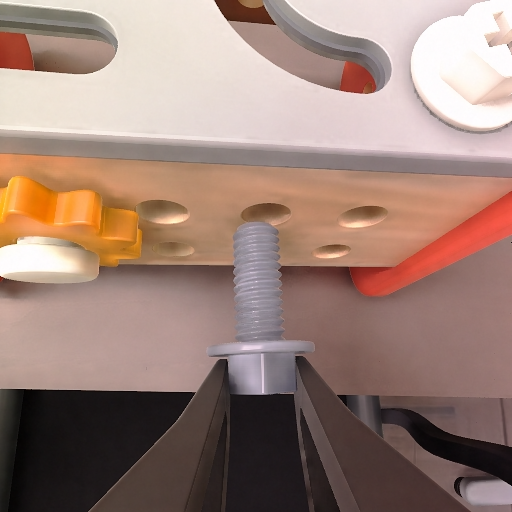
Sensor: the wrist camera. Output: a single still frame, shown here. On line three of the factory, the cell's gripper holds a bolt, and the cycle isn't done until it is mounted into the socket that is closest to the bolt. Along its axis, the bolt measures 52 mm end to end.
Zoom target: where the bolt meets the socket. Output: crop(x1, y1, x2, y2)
crop(150, 200, 380, 430)
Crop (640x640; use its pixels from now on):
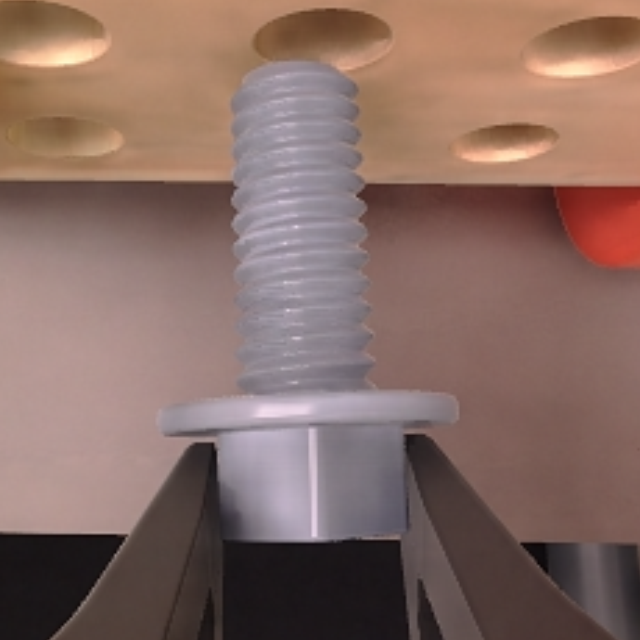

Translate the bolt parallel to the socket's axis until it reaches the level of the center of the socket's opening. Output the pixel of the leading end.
[296, 45]

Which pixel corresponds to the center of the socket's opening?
[322, 42]

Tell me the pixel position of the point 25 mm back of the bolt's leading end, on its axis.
[306, 281]

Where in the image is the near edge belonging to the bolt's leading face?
[295, 56]

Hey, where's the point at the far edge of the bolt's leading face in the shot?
[299, 101]

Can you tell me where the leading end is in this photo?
[297, 80]

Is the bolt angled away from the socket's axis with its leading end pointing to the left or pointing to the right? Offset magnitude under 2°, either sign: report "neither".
neither

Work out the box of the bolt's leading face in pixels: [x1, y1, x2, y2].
[239, 56, 355, 101]

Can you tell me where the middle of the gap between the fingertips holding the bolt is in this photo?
[309, 479]

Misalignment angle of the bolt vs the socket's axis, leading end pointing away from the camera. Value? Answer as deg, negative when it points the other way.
-2

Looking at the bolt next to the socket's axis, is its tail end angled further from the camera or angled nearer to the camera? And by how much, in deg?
further, 2°
